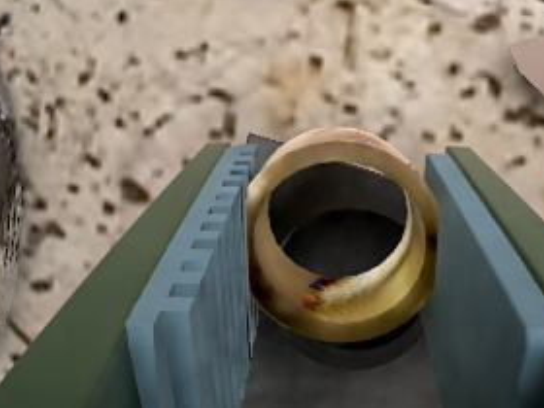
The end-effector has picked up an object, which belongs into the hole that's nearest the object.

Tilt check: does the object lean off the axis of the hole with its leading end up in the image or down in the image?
up
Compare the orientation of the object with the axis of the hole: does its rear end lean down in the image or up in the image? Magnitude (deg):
down, 7.7°
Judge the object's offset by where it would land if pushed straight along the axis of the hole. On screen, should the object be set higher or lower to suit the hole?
lower
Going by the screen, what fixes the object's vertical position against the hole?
Bring it lower
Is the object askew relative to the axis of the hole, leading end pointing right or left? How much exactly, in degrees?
left, 4.8°
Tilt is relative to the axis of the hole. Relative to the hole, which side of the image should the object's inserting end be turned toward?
Right
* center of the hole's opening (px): (350, 292)
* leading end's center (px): (337, 212)
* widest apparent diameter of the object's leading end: 174 px
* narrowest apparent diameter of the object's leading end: 165 px
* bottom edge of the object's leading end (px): (337, 295)
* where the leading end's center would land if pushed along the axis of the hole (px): (340, 209)
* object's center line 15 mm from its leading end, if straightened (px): (329, 224)
